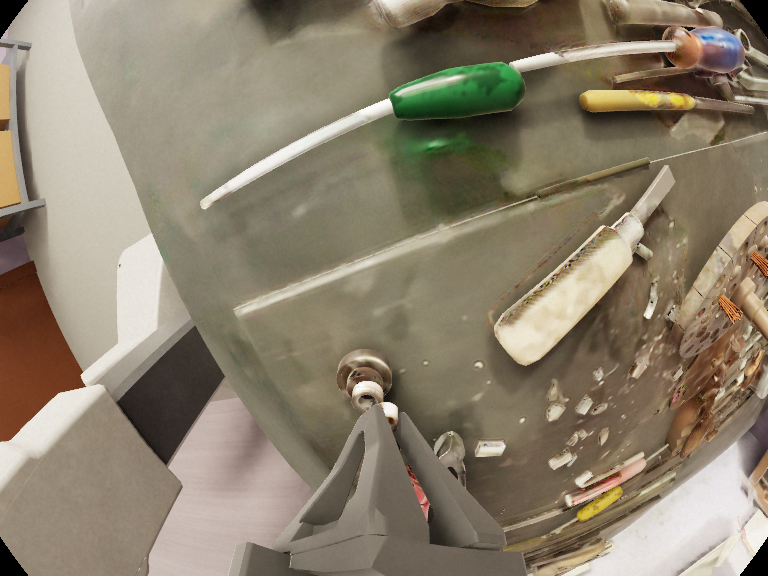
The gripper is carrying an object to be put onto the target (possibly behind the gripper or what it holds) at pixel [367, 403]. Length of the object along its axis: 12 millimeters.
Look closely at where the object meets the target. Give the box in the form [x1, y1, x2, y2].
[320, 360, 440, 480]
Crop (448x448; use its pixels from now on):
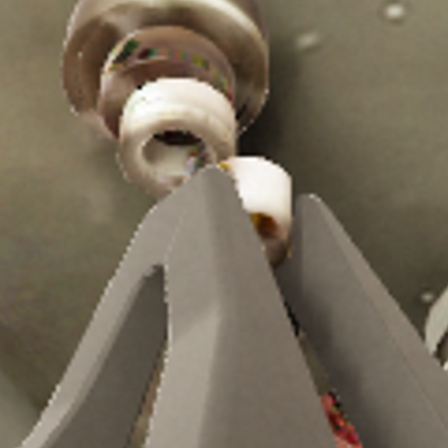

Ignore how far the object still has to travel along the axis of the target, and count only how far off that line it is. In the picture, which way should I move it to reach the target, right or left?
left

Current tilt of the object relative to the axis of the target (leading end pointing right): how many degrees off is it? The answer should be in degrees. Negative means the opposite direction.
2

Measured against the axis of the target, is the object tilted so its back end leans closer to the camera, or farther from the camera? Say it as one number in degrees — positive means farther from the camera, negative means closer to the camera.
10

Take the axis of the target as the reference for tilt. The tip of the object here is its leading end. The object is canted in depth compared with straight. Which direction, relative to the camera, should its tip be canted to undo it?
Away from the camera
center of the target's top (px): (176, 162)
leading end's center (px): (248, 180)
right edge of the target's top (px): (236, 165)
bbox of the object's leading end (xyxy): [204, 153, 291, 205]
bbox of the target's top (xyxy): [117, 116, 236, 205]
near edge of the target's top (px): (176, 116)
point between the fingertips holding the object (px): (234, 204)
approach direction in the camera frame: [0.01, -0.35, 0.94]
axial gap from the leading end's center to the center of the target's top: 3.7 mm
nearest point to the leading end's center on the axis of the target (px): (174, 180)
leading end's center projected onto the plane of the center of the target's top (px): (248, 161)
